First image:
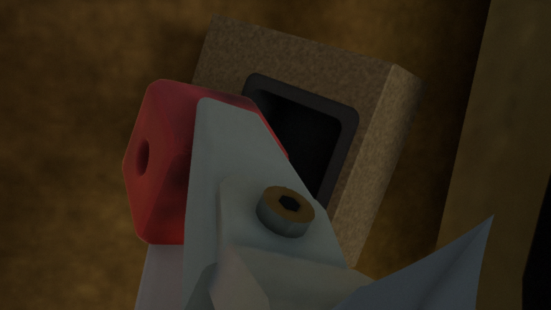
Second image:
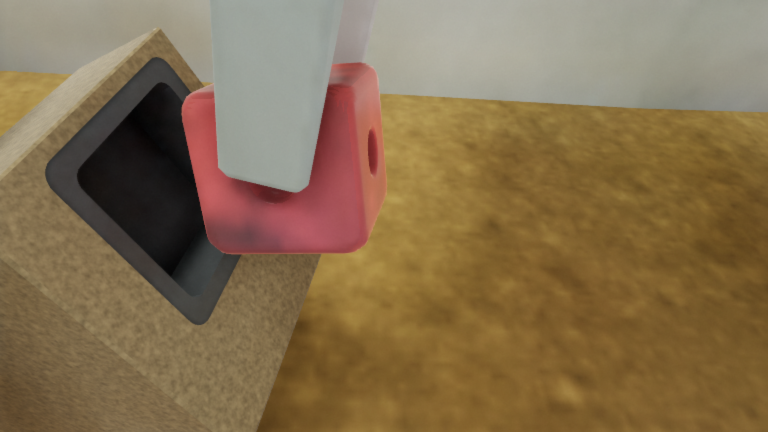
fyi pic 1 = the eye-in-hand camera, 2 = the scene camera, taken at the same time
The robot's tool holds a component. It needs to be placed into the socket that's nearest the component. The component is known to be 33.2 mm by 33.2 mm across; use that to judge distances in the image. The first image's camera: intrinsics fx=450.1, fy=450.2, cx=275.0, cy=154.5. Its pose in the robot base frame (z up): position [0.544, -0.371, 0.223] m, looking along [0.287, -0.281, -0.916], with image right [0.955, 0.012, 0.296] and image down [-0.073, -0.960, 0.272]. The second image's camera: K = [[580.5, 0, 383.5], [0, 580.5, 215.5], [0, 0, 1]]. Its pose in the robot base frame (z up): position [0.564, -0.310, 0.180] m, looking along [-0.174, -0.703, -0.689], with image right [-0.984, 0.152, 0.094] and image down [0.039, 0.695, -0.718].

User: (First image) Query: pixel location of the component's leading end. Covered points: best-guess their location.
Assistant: [251, 170]
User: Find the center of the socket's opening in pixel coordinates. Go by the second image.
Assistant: [179, 187]
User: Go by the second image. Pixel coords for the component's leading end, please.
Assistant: [224, 157]
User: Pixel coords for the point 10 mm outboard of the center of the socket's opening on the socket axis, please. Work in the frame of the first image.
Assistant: [257, 155]
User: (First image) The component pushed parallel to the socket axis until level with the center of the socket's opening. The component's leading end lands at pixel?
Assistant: [274, 171]
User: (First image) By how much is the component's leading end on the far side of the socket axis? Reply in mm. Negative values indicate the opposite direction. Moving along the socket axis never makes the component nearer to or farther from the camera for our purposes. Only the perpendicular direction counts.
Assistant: 0.5
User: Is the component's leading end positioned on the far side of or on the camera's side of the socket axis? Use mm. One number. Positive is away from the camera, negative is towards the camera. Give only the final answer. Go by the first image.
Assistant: 0.5
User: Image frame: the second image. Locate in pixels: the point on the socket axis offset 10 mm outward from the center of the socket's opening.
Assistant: [212, 175]
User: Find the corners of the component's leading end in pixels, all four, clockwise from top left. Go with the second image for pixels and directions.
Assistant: [172, 98], [238, 70], [261, 199], [207, 256]
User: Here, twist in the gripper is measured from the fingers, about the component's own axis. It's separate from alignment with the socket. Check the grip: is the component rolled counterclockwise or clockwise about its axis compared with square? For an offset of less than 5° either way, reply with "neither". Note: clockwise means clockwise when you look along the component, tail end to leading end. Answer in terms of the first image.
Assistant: neither
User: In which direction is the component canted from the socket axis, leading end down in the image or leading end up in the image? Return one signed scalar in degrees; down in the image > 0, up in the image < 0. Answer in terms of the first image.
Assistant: 2
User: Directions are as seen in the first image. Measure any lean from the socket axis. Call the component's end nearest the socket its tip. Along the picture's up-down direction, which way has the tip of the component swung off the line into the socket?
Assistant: Downward
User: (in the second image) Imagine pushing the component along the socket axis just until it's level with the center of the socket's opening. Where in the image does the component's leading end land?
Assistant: [185, 171]
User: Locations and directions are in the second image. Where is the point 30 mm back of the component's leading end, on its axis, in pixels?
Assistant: [358, 152]
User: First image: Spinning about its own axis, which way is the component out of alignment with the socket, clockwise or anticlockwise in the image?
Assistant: It's out clockwise.
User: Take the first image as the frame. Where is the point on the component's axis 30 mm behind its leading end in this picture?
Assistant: [154, 158]
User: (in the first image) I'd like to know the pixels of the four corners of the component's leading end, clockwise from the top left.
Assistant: [254, 96], [297, 161], [248, 247], [217, 176]
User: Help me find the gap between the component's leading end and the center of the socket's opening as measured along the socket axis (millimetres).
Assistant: 11.7 mm
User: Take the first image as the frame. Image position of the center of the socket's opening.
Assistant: [276, 157]
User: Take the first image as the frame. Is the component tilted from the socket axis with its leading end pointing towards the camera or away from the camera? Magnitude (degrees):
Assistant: towards, 21°
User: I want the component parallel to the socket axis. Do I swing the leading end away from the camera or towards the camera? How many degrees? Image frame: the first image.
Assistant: away, 21°
